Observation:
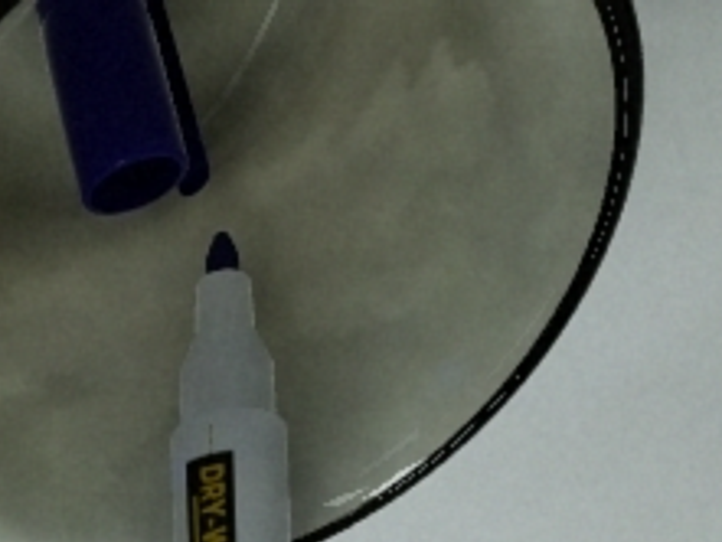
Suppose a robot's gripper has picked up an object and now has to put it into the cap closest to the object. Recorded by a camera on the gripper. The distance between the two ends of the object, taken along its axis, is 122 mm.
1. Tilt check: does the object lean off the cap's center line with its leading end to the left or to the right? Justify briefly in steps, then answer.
Leading end at (221, 232)
30 mm back along its center line: (228, 445)
If it were straight, that would be at (277, 450)
The difference has a component of 46.2 px to the left
At about 7.75 px/mm, that's 46.2 / 7.75 = 6.0 mm
Its tail end leans asin(6.0 / 30) = 12° that way, so its leading end points to the right
Final answer: Right

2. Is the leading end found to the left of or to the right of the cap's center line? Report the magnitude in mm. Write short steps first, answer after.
Leading end at (221, 232), cap at (135, 184)
Gap along the axis ≈ 13.3 mm
Pushed straight in, it lands at (196, 134)
Its miss has a component of 72.1 px to the right
Scale that way ≈ 7.59 px/mm
Offset = 72.1 / 7.59 = 9.5 mm
Final answer: Right, 9.5 mm

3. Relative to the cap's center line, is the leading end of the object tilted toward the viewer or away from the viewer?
Away

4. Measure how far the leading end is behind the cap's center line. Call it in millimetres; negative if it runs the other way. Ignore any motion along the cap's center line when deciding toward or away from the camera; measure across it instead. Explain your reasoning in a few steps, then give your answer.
Leading end at (221, 232), cap at (135, 184)
Gap along the axis ≈ 13.3 mm
Pushed straight in, it lands at (196, 134)
Its miss has a component of 23.5 px toward the viewer
Scale that way ≈ 3.39 px/mm
Offset = 23.5 / 3.39 = 6.9 mm
Final answer: -6.9
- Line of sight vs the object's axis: 57 degrees
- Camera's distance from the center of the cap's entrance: 21.6 cm
